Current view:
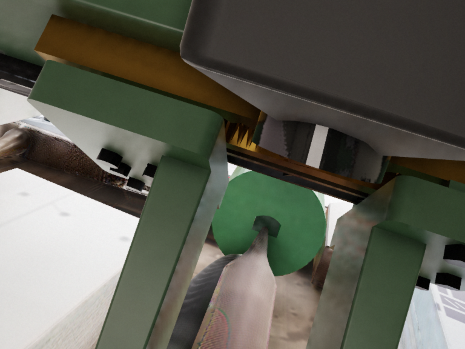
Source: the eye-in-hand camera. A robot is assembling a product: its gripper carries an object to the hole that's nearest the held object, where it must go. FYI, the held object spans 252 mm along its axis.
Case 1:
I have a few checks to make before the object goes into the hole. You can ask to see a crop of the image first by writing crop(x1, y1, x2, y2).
crop(210, 180, 310, 280)
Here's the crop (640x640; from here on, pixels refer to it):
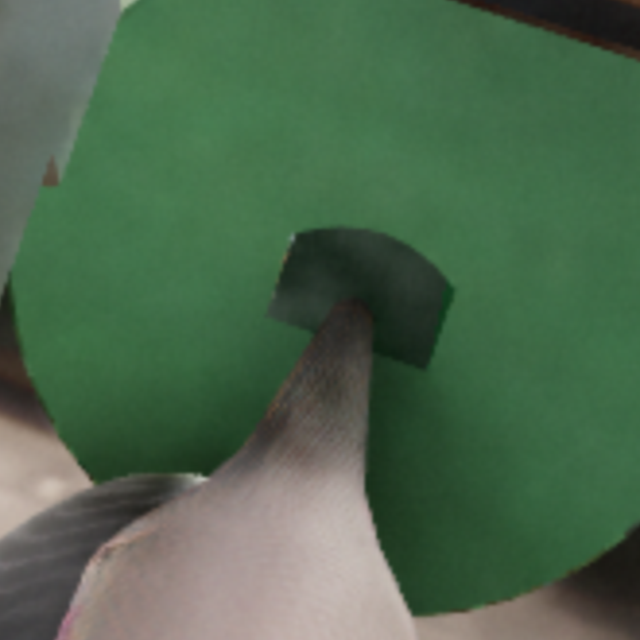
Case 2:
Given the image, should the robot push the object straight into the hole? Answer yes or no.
Yes. It's lined up and straight, so push it straight in.
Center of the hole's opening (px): (364, 288)
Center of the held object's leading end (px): (354, 310)
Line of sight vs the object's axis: 23°
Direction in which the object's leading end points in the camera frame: [0.19, -0.27, 0.95]
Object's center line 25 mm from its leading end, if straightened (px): (315, 445)
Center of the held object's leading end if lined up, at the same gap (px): (363, 293)
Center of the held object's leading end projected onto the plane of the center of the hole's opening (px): (355, 305)
